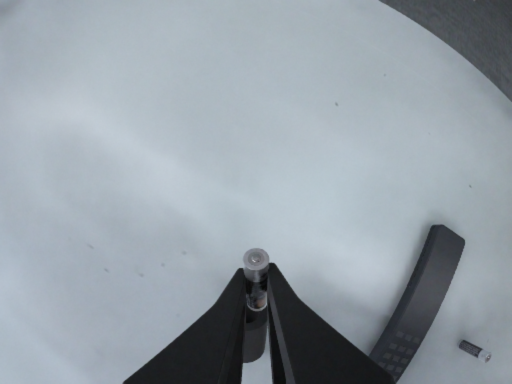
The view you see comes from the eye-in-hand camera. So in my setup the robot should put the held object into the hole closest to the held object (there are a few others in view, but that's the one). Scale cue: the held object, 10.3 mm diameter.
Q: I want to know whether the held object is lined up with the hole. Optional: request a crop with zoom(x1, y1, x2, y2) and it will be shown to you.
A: zoom(190, 220, 300, 330)
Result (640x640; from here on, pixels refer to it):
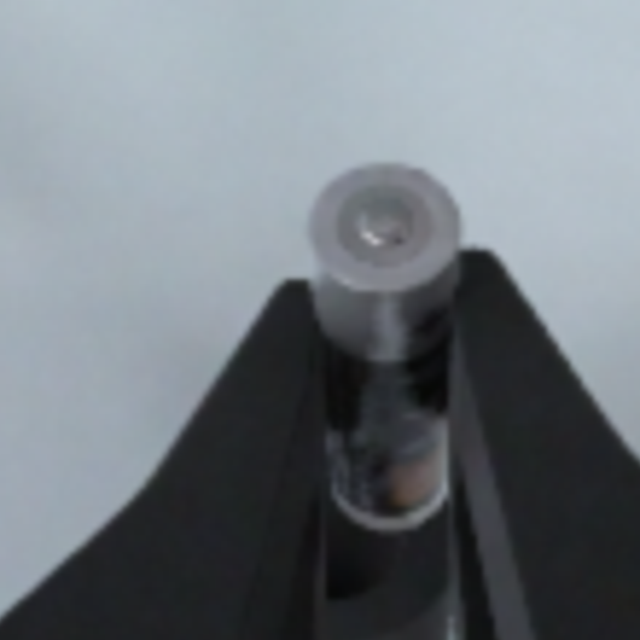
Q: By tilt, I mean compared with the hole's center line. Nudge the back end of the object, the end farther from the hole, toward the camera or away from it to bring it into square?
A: Away from it
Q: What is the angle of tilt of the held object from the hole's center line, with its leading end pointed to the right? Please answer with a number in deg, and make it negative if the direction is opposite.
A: 2
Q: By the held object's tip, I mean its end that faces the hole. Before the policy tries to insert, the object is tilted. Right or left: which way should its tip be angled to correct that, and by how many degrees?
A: Left, 2 degrees
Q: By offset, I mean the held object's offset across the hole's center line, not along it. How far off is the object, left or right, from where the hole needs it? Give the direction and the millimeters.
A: 6 mm right
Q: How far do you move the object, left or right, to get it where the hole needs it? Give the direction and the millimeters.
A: 6 mm left
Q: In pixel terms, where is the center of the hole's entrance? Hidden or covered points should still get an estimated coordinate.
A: (323,536)
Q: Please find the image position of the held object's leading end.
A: (389,481)
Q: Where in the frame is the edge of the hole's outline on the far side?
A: (327,476)
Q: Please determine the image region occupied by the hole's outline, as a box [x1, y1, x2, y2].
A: [242, 476, 403, 600]
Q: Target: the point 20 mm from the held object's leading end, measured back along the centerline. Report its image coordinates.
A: (387,382)
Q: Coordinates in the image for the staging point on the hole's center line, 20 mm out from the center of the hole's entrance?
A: (326,393)
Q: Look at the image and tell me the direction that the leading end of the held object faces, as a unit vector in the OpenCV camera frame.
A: [0.01, 0.73, 0.68]
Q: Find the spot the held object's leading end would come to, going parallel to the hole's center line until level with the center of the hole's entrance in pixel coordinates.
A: (385,536)
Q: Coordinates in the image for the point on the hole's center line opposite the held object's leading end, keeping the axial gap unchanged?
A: (324,481)
